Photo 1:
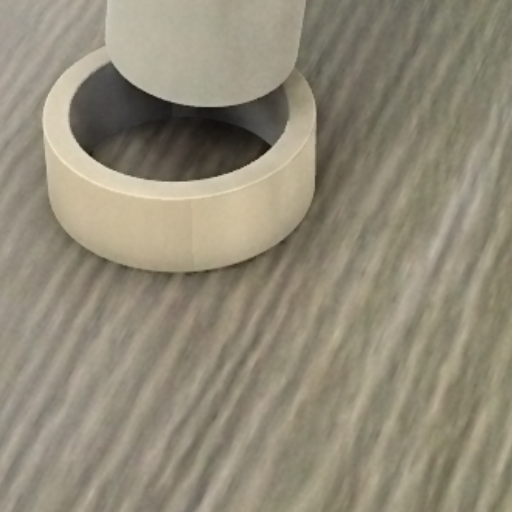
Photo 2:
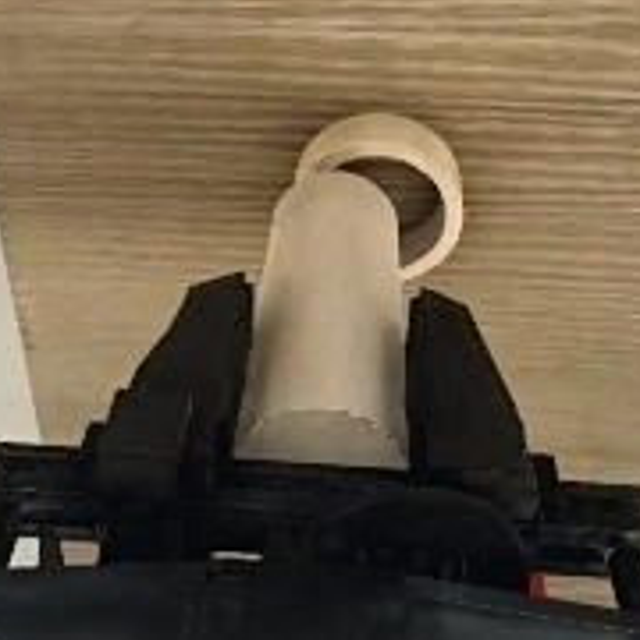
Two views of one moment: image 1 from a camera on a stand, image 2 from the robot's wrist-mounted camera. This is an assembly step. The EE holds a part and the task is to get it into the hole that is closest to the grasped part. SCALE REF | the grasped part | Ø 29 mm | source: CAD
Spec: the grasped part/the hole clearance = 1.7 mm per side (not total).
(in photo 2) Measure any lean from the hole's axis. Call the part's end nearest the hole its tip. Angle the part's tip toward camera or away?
toward
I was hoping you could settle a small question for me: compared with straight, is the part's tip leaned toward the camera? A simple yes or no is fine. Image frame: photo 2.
No
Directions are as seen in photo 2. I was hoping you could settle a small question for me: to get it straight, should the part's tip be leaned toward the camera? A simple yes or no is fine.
Yes
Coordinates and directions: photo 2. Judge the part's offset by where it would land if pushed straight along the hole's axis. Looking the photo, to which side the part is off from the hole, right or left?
Left
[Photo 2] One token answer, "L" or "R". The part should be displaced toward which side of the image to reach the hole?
R
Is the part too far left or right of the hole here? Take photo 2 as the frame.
left
